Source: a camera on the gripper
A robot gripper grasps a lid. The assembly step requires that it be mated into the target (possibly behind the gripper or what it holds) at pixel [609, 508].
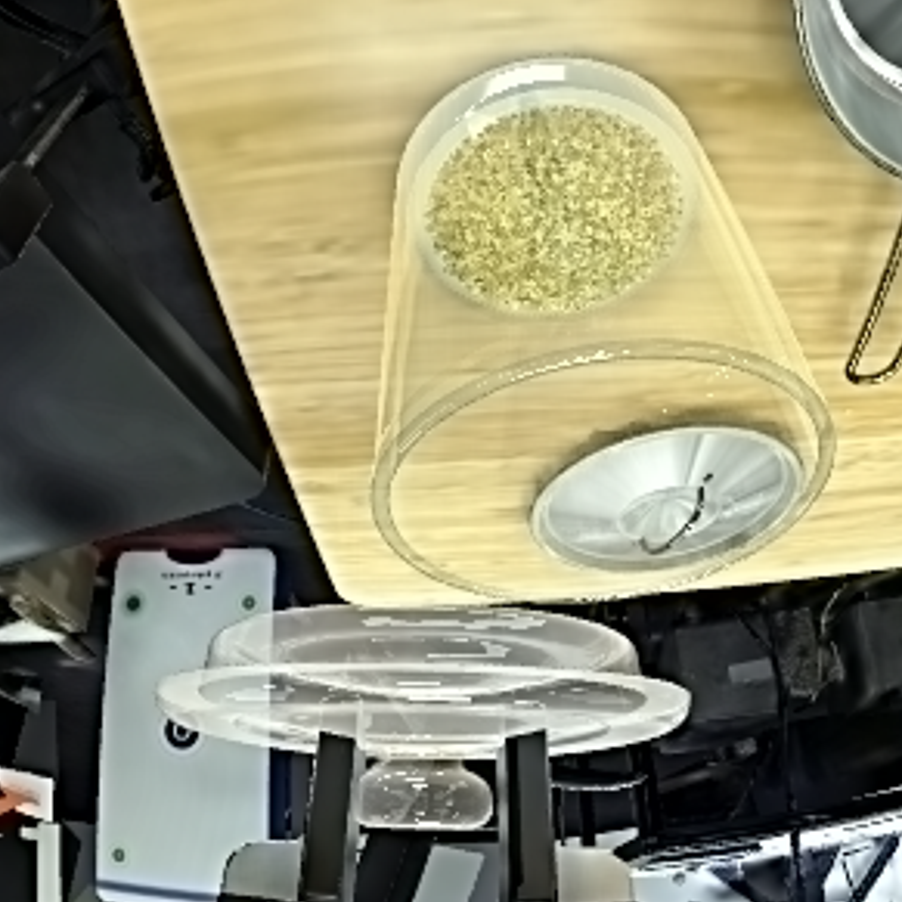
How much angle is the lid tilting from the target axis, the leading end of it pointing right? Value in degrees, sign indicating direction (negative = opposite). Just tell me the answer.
2
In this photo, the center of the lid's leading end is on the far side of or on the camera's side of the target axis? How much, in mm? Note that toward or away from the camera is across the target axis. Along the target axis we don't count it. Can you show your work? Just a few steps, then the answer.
Leading end at (423, 656), target at (609, 508)
Gap along the axis ≈ 22.6 mm
Pushed straight in, it lands at (422, 547)
Its miss has a component of 23.7 px away from the camera
Scale that way ≈ 2.6 px/mm
Offset = 23.7 / 2.6 = 9.1 mm
Answer: Far side, 9.1 mm
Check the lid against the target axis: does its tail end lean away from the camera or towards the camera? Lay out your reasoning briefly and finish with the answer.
If it were straight, the lid would be seen about 70° from end-on
It's seen about 78° from end-on
Its tail end leans 78 - 70 = 8° away from the camera, so its leading end points towards the camera
Answer: Away
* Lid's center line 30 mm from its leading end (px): (420, 822)
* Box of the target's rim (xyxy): [388, 362, 823, 598]
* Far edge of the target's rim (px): (596, 598)
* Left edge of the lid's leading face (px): (226, 654)
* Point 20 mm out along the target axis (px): (623, 609)
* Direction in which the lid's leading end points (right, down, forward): [0.02, -0.88, 0.48]
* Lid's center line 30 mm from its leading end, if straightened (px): (424, 821)
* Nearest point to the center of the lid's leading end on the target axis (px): (625, 623)
